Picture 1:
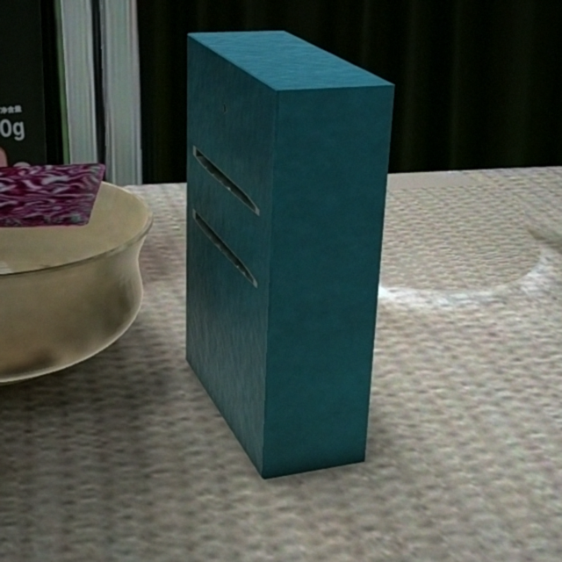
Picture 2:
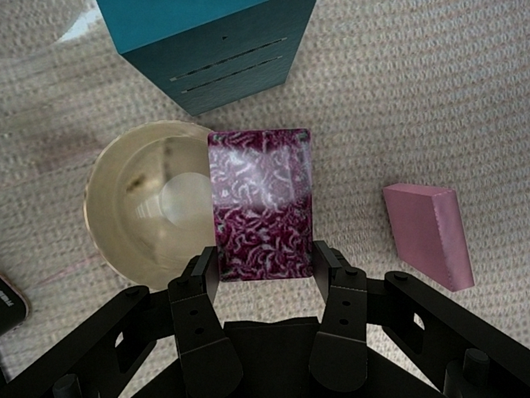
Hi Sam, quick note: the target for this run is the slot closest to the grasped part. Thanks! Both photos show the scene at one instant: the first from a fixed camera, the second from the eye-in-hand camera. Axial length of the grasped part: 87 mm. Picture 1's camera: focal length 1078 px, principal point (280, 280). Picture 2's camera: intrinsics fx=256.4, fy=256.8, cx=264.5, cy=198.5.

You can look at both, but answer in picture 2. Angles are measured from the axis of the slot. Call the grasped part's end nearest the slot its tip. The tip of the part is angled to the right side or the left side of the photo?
It is angled to the right side.
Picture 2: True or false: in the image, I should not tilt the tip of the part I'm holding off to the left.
False
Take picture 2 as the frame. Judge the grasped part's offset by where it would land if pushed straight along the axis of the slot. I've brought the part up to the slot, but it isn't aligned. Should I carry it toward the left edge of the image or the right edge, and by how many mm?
The left edge, 2.4 mm
